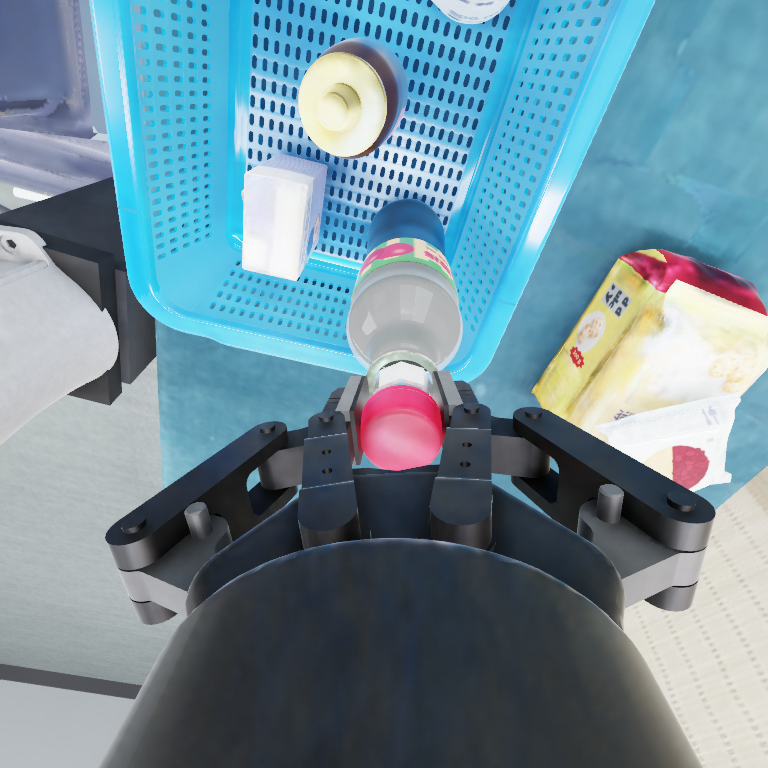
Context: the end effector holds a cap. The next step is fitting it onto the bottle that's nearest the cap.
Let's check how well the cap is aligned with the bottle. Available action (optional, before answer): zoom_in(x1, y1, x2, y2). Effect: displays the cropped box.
zoom_in(380, 330, 490, 440)
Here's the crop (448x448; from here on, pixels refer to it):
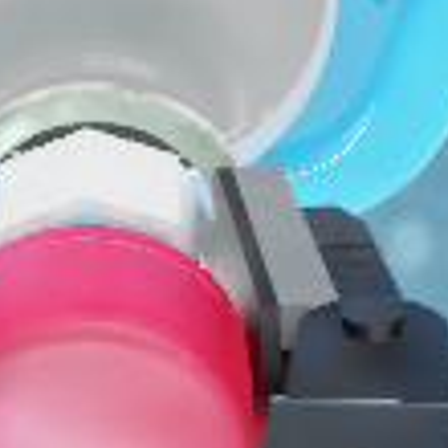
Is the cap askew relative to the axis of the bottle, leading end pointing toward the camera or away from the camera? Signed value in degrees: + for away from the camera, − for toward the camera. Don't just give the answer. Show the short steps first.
Leading end at (86, 365)
10 mm back along its center line: (86, 424)
If it were straight, that would be at (84, 436)
The difference has a component of 11.9 px toward the camera
At about 8.25 px/mm, that's 11.9 / 8.25 = 1.4 mm
Its rear end leans asin(1.4 / 10) = 8° that way, so its leading end points away from the camera
Final answer: 8
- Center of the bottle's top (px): (92, 301)
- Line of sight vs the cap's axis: 32°
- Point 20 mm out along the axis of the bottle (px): (90, 437)
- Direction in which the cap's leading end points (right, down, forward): [0.03, -0.46, 0.89]
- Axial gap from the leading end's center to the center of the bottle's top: 10.2 mm
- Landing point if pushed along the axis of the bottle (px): (87, 299)
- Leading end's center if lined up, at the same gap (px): (91, 367)
